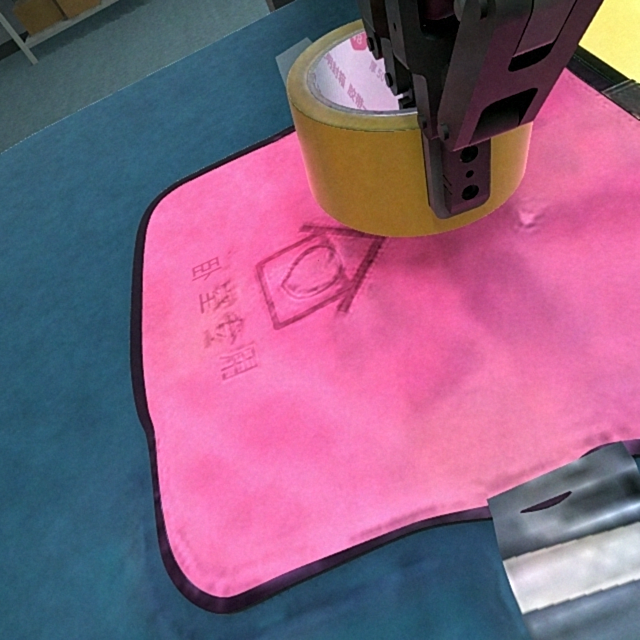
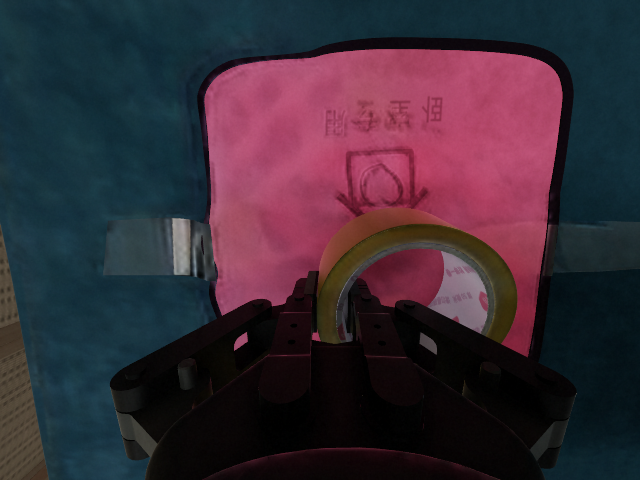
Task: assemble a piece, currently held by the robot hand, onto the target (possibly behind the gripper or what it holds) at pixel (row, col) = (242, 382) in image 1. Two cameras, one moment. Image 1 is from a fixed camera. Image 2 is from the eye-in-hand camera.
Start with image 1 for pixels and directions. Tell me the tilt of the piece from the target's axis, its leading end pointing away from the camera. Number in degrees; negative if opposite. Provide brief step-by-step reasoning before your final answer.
Leading end at (409, 164)
20 mm back along its center line: (407, 125)
If it were straight, that would be at (400, 128)
The difference has a component of 0.4 px away from the camera
At about 1.27 px/mm, that's 0.4 / 1.27 = 0.3 mm
Its back end leans asin(0.3 / 20) = 1° that way, so its leading end points toward the camera
Final answer: -1

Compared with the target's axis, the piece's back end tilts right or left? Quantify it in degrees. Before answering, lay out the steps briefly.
Leading end at (409, 164)
20 mm back along its center line: (407, 125)
If it were straight, that would be at (400, 128)
The difference has a component of 7.5 px right
At about 2.33 px/mm, that's 7.5 / 2.33 = 3.2 mm
Its back end leans asin(3.2 / 20) = 9° that way, so its leading end points left
Final answer: 9° right

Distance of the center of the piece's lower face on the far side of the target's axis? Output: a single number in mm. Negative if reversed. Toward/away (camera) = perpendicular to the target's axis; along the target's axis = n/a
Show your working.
Image 1: leading end at (409, 164), target at (382, 242)
Image 2: leading end at (391, 275), target at (377, 235)
Let g be the gap along the axis, d the offset away from image 1's camera, and s the offset to the right in image 1
s ≈ 23.6 mm
In image 1 it looks 29.9 mm out along the axis: 0.73 g + 0.68 d - 0.04 s = 29.9
In image 2 it looks 21.8 mm out along the axis: 0.25 g + 0.92 d + 0.31 s = 21.8
Solving: g = 36.9 mm, d = 5.7 mm
Final answer: 5.7
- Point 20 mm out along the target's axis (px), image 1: (373, 214)
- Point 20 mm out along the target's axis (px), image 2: (383, 238)
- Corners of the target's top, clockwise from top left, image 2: (197, 49), (570, 44), (528, 391), (220, 389)
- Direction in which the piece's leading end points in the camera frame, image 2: [0.02, -0.29, 0.96]
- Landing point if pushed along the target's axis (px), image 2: (379, 263)
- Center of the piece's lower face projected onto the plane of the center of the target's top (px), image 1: (424, 220)

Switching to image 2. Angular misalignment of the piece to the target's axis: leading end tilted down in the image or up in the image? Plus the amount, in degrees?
9° up

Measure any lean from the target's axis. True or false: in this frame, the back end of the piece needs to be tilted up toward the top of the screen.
True

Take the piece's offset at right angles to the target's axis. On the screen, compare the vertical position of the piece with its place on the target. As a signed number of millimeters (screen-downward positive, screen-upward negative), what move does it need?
-24.2 mm

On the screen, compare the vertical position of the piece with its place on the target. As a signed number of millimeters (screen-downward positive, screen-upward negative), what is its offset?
+24.2 mm
